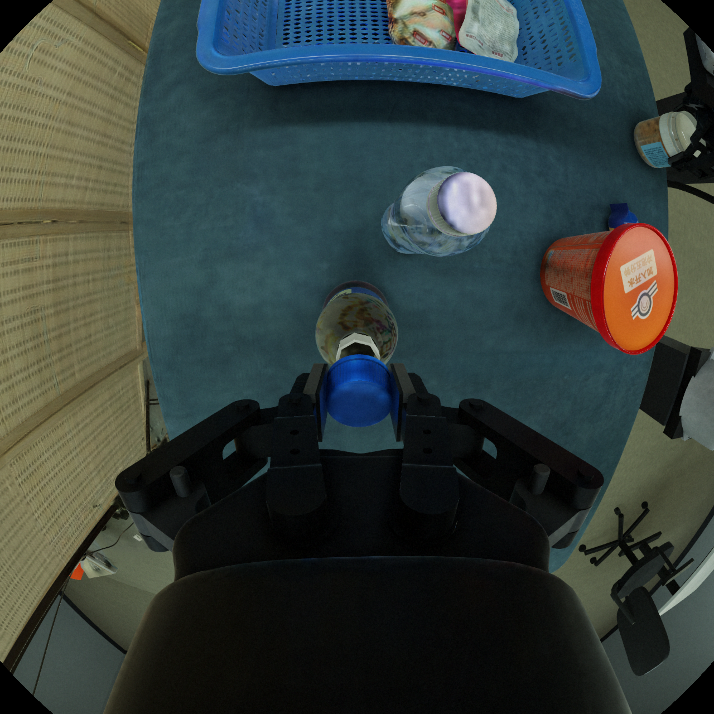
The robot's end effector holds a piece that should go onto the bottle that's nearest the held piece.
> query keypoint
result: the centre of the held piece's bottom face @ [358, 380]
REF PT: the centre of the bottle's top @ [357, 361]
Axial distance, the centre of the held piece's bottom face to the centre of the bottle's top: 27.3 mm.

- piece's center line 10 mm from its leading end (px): [359, 394]
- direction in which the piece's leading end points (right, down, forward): [-0.02, -0.59, 0.81]
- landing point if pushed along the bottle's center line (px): [357, 360]
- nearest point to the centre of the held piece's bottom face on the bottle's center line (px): [358, 380]
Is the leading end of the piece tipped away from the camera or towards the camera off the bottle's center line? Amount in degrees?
17° towards
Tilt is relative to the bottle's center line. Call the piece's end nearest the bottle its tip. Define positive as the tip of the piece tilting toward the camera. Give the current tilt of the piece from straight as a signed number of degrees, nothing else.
17
